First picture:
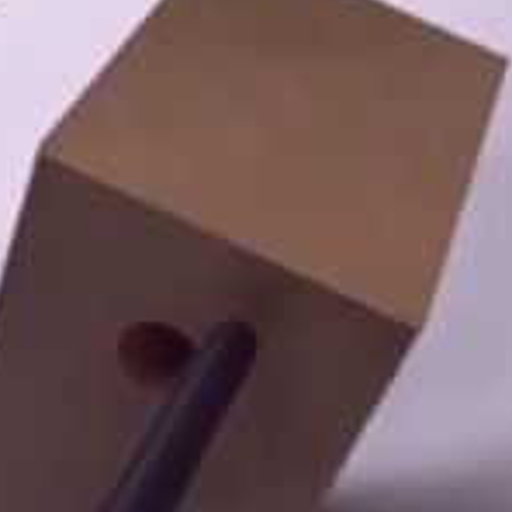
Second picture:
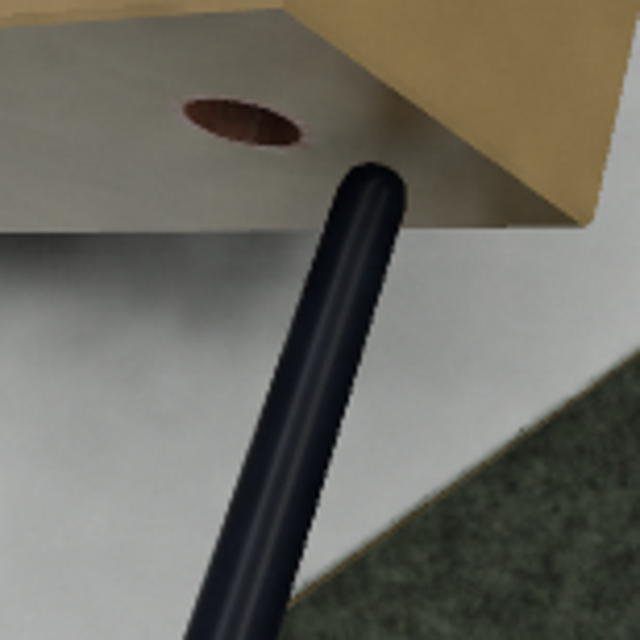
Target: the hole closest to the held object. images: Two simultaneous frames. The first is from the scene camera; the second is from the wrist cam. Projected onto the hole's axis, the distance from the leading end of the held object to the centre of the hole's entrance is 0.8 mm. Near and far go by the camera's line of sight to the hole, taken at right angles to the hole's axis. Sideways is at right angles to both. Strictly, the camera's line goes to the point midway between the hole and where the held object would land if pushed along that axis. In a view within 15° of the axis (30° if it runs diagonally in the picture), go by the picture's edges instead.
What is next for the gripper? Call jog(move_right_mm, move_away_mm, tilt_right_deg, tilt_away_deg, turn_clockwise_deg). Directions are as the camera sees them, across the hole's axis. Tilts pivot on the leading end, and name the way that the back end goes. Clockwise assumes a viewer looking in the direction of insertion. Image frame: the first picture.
jog(-4.9, 7.2, 2, -5, 0)
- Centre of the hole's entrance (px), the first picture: (158, 356)
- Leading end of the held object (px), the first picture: (240, 330)
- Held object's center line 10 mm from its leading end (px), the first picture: (195, 410)
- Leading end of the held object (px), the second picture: (381, 166)
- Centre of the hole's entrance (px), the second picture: (242, 122)
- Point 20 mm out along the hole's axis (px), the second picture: (168, 439)
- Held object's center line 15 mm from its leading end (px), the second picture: (307, 400)
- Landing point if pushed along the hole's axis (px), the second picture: (384, 153)
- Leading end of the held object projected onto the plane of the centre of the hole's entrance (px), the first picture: (242, 324)
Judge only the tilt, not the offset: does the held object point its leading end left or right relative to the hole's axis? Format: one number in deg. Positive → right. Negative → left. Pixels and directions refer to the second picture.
5
